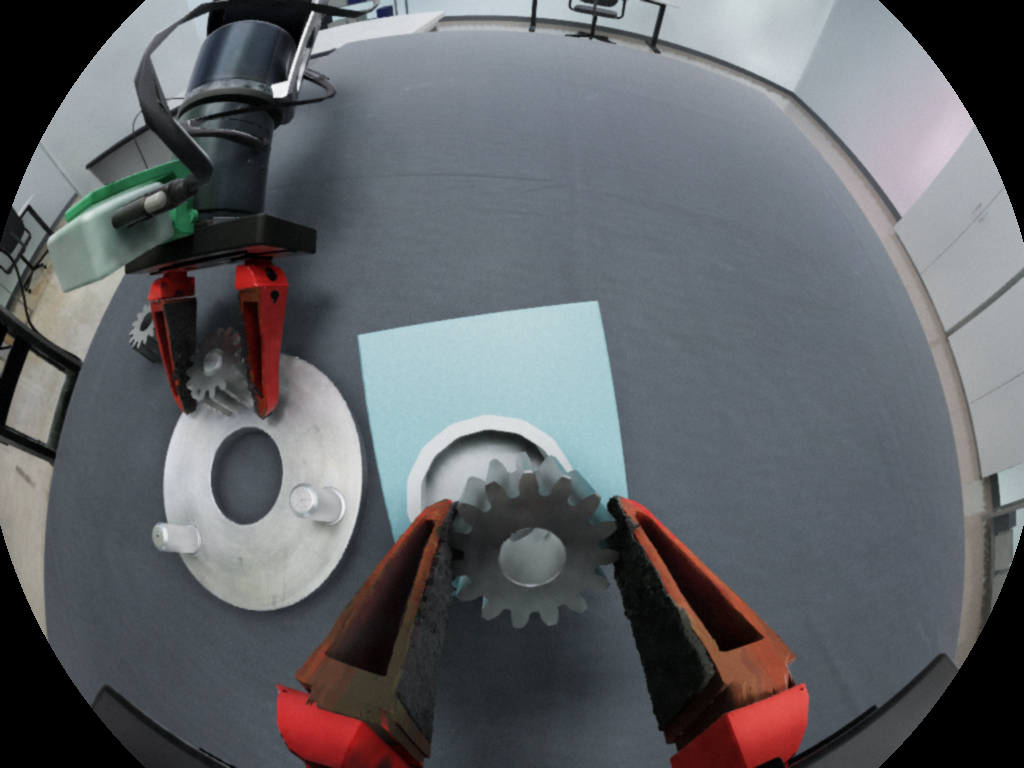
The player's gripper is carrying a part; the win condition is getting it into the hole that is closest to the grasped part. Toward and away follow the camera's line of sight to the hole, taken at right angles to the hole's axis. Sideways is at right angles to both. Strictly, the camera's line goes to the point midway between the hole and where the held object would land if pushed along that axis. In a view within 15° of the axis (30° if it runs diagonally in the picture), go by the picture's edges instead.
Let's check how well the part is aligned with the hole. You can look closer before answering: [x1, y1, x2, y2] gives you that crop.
[340, 300, 670, 630]
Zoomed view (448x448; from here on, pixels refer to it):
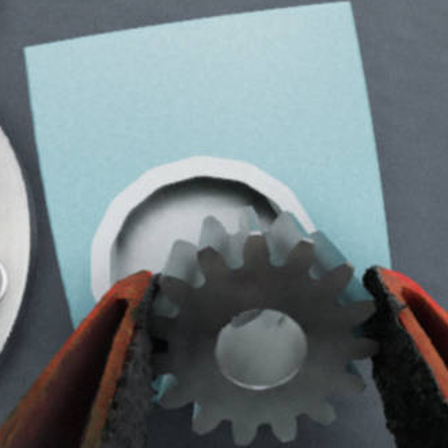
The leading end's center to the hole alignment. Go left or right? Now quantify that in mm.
Left, 7.2 mm
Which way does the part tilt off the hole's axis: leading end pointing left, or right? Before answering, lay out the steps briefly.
Leading end at [252, 300]
20 mm back along its center line: [259, 338]
If it were straight, that would be at [270, 334]
The difference has a component of 11.8 px left
At about 5.56 px/mm, that's 11.8 / 5.56 = 2.1 mm
Its rear end leans asin(2.1 / 20) = 6° that way, so its leading end points right
Final answer: Right
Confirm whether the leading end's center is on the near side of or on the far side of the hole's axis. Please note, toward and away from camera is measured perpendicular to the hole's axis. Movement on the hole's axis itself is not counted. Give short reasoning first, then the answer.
Leading end at [252, 300], hole at [207, 273]
Gap along the axis ≈ 8.3 mm
Pushed straight in, it lands at [246, 288]
Its miss has a component of 29.0 px to the far side
Scale that way ≈ 4.04 px/mm
Offset = 29.0 / 4.04 = 7.2 mm
Final answer: Far side
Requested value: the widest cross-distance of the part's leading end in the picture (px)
192 px
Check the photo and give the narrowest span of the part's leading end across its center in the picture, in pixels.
175 px
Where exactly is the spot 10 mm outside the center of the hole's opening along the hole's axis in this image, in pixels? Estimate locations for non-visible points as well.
[210, 285]
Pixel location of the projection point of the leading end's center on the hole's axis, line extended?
[209, 283]
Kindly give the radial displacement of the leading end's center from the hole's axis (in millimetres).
10.2 mm
